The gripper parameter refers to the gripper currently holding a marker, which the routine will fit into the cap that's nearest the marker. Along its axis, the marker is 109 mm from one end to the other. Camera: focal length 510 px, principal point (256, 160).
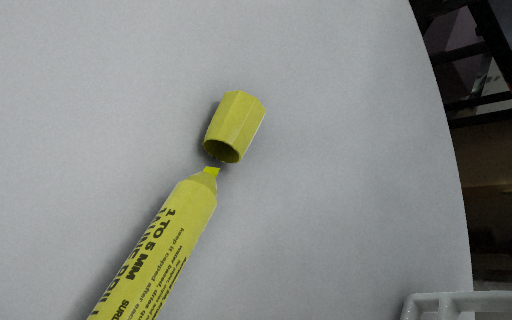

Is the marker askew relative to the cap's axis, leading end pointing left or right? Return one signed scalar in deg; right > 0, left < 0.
3
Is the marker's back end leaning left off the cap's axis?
yes
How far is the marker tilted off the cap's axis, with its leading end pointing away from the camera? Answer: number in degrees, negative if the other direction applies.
14
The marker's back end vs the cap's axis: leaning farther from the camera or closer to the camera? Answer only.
closer
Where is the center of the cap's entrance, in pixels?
(221, 151)
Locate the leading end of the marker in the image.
(215, 166)
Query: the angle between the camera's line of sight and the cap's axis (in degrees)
63°
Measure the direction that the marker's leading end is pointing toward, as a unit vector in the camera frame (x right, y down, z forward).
[0.34, -0.65, 0.67]
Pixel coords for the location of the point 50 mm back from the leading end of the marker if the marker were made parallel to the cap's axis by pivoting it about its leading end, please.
(154, 290)
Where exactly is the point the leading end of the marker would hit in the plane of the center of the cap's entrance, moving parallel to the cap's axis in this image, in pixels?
(223, 151)
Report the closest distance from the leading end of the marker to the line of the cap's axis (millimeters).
0.7 mm
